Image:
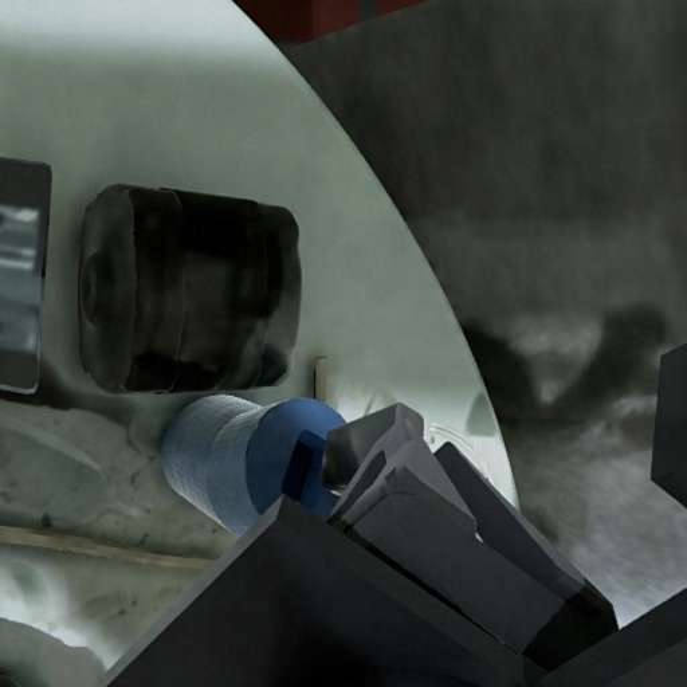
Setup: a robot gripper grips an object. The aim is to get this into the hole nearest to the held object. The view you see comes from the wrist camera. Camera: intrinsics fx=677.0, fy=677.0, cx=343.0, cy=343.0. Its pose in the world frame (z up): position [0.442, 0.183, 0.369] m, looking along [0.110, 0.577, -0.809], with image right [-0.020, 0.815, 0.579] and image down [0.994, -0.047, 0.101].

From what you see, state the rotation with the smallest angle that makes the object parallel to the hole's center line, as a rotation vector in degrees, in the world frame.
[7, 7, 2]

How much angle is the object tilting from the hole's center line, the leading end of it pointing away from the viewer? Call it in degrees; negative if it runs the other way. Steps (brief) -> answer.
If it were straight, the object would be seen about 37° from end-on
It's seen about 45° from end-on
Its back end leans 45 - 37 = 8° away from the viewer, so its leading end points toward the viewer
Answer: -8

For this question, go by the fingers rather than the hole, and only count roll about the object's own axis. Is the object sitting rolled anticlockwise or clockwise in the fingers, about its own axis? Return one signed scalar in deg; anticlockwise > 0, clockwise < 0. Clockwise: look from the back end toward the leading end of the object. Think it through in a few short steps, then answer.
Across its leading end, its midline runs from [330, 493] to [338, 435]
Square in the fingers, that would run from [324, 488] to [344, 440]
So it's rolled about 16° anticlockwise
Answer: 16

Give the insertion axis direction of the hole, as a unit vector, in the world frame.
[0.32, -0.07, -0.94]

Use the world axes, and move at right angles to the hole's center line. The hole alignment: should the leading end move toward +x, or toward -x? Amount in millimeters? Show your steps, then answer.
Move toward the bottom of the picture ≈ 0.3 mm, along [0.95, -0.02, 0.32]
Move away from the viewer ≈ -0.2 mm, along [0.04, 1.00, -0.05]
x: 0.3 × 0.95 + -0.2 × 0.04 = 0.3 mm
Answer: 0.3 mm +x

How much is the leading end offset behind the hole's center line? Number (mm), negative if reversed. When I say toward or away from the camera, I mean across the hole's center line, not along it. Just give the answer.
0.2

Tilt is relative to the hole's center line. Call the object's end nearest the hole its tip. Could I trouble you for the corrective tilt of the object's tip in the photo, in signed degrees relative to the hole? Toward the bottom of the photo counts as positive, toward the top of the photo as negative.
-7°

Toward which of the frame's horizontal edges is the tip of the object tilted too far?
Toward the bottom edge

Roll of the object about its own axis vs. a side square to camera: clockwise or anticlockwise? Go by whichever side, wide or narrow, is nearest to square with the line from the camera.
clockwise
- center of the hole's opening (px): [308, 468]
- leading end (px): [334, 463]
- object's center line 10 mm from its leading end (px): [354, 457]
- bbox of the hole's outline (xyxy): [278, 426, 336, 512]
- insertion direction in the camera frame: [-0.61, 0.23, 0.76]
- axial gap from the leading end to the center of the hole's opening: 15.9 mm
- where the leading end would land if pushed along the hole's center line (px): [309, 467]
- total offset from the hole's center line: 0.3 mm
